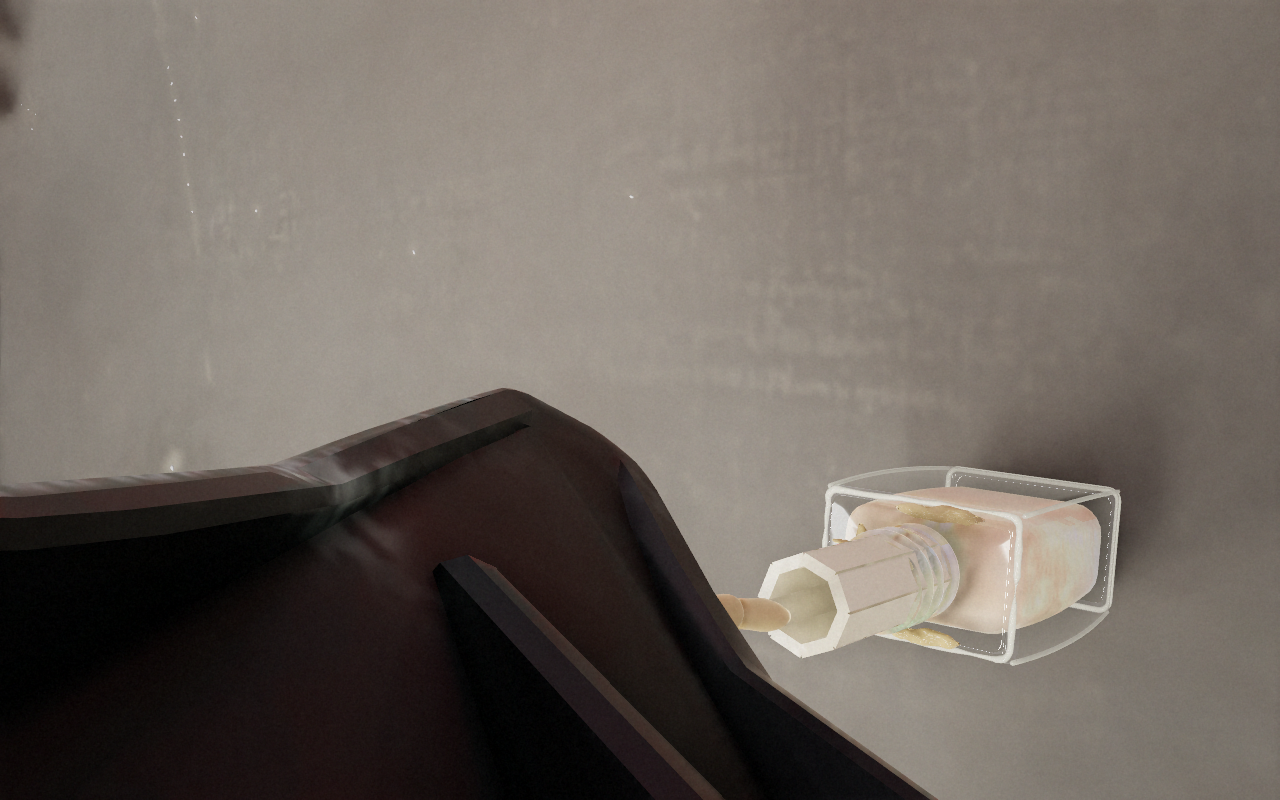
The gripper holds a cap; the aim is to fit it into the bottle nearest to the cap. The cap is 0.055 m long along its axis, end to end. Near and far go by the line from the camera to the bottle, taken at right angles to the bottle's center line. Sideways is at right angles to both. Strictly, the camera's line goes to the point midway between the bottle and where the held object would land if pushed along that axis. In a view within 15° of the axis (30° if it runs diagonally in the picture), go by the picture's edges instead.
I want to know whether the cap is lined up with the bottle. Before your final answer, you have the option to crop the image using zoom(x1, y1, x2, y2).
zoom(690, 500, 900, 710)
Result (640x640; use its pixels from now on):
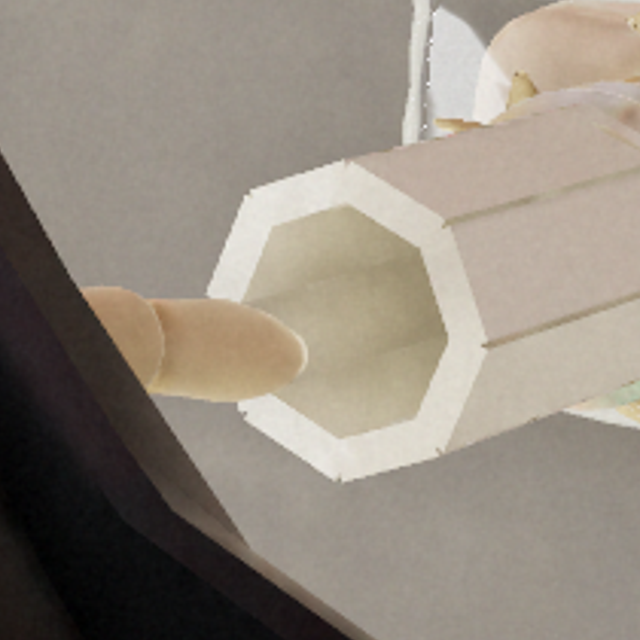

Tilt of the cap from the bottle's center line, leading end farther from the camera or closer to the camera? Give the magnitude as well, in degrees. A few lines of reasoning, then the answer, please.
Leading end at (276, 352)
10 mm back along its center line: (122, 344)
If it were straight, that would be at (109, 405)
The difference has a component of 27.0 px closer to the camera
At about 25.76 px/mm, that's 27.0 / 25.76 = 1.0 mm
Its rear end leans asin(1.0 / 10) = 6° that way, so its leading end points farther from the camera
So: 6° farther

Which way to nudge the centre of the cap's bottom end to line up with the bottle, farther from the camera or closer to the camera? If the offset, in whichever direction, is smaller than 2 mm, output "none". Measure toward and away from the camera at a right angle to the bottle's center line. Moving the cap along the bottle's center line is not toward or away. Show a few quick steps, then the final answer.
Leading end at (276, 352), bottle at (343, 321)
Gap along the axis ≈ 5.3 mm
Pushed straight in, it lands at (357, 327)
Its miss has a component of 10.9 px closer to the camera
Scale that way ≈ 24.44 px/mm
Offset = 10.9 / 24.44 = 0.4 mm
So: none

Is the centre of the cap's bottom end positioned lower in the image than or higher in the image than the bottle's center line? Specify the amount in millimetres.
0.3 mm lower

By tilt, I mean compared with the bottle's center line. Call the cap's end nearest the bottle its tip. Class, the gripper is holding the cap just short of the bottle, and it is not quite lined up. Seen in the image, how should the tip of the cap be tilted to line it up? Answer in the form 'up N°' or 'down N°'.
up 10°

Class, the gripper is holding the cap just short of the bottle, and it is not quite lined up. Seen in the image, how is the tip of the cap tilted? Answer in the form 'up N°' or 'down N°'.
down 10°

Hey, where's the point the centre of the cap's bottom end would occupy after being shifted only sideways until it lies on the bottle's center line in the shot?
(263, 346)
